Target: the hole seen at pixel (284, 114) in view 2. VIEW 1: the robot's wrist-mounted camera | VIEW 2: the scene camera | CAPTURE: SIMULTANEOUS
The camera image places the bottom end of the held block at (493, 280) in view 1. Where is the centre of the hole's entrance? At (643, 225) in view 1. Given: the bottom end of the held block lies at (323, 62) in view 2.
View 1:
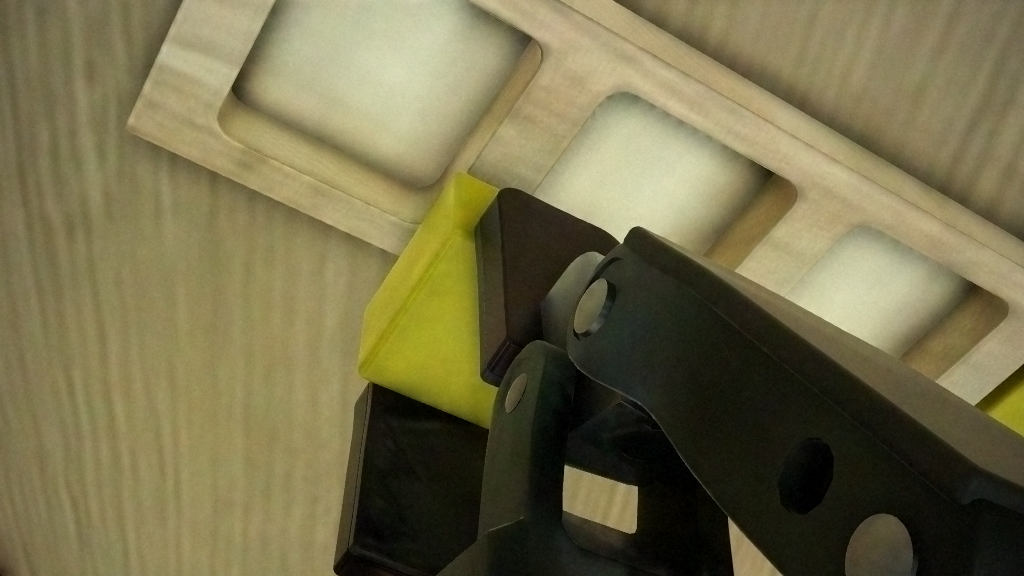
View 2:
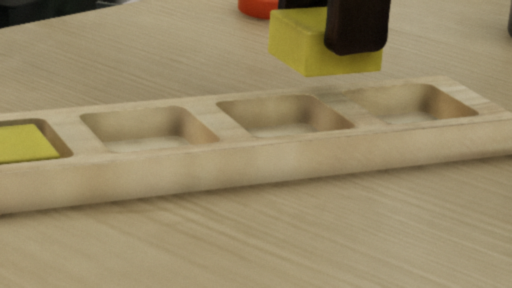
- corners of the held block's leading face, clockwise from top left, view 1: (457, 166), (628, 249), (524, 378), (363, 309)
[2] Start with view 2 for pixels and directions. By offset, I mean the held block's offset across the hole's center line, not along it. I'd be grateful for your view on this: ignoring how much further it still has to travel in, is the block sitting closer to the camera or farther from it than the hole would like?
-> farther
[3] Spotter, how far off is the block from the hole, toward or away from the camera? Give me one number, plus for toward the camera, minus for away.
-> -23 mm
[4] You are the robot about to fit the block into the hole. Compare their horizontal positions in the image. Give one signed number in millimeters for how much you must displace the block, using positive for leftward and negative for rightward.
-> +13 mm
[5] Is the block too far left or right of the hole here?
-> right
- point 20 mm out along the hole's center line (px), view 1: (659, 298)
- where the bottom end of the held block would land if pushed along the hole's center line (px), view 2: (321, 96)
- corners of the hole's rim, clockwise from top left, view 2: (211, 101), (310, 92), (359, 127), (256, 138)
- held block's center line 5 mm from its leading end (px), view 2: (324, 49)
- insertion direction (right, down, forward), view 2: [-0.05, 0.94, 0.34]
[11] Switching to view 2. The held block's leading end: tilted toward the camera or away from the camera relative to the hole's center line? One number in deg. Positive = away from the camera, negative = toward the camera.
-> -0.1
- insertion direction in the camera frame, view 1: [-0.03, -0.61, 0.79]
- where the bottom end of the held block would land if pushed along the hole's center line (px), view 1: (492, 233)
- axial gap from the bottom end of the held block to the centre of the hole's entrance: 13 mm
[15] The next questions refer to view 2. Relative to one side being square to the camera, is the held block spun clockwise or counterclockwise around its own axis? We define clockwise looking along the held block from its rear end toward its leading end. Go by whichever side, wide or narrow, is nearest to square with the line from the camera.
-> counterclockwise
